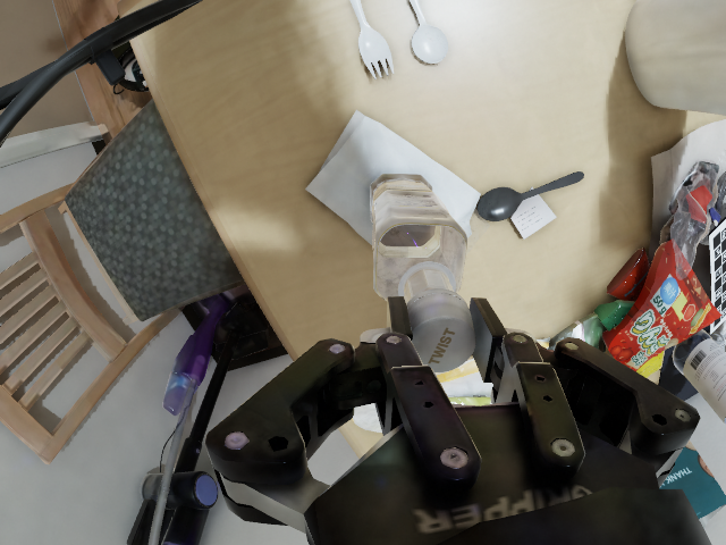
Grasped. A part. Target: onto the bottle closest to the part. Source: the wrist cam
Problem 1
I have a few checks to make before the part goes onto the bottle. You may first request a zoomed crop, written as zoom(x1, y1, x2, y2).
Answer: zoom(360, 240, 480, 360)
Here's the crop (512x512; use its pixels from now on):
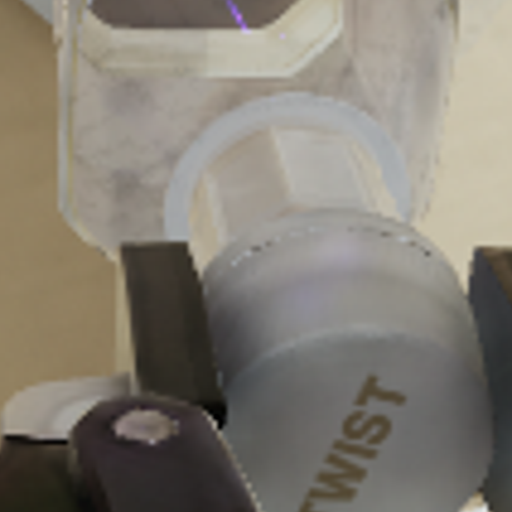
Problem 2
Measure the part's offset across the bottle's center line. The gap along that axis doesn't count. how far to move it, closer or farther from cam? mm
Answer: farther, 4.9 mm
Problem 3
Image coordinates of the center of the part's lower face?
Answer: [322, 337]
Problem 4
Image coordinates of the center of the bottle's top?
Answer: [310, 290]
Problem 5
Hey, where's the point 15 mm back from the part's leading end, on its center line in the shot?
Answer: [342, 419]
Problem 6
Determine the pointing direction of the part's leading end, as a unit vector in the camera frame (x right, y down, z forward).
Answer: [0.03, -0.44, 0.90]
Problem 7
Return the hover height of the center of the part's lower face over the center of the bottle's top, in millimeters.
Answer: 17.9
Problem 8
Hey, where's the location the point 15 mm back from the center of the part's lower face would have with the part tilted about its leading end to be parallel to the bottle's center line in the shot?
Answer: [345, 417]
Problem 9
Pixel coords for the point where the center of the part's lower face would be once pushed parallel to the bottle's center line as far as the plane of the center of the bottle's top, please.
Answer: [299, 256]
